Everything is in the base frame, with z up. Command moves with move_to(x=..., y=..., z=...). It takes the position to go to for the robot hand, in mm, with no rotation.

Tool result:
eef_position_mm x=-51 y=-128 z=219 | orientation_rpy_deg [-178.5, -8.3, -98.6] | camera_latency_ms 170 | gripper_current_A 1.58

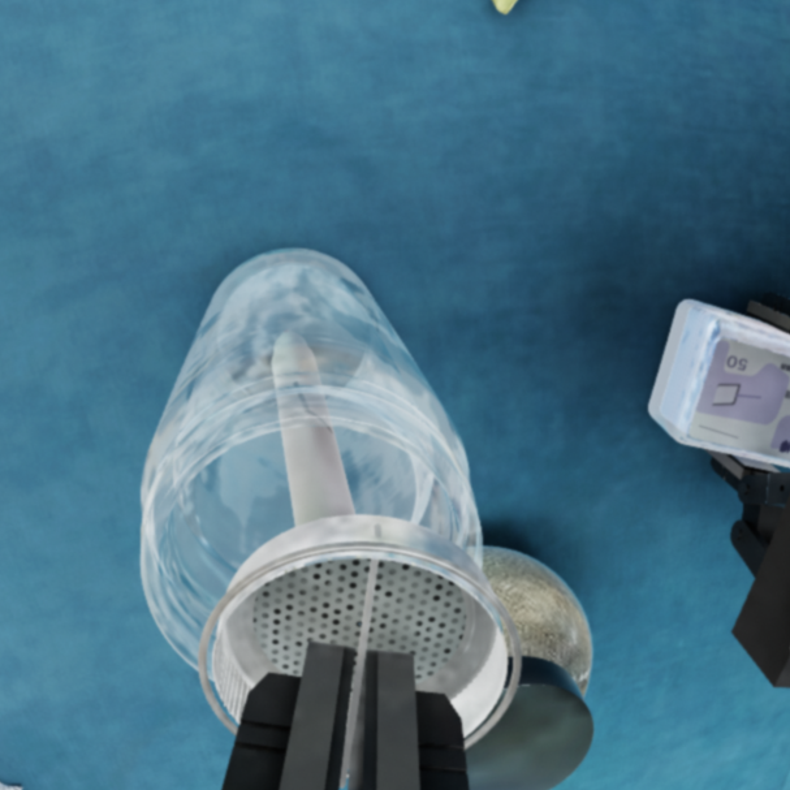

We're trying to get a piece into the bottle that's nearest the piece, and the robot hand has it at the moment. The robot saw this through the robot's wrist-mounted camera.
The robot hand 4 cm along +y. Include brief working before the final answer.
Now at x=-51 y=-128 z=219
Move by x=0 y=40 z=0
x: -51 + 0 = -51
y: -128 + 40 = -88
z: 219 + 0 = 219
Answer: move_to(x=-51, y=-88, z=219)
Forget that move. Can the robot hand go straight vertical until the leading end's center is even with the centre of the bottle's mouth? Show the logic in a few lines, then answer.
Now at x=-51 y=-128 z=219
Move by x=0 y=0 z=-5
x: -51 + 0 = -51
y: -128 + 0 = -128
z: 219 - 5 = 214
Answer: move_to(x=-51, y=-128, z=214)
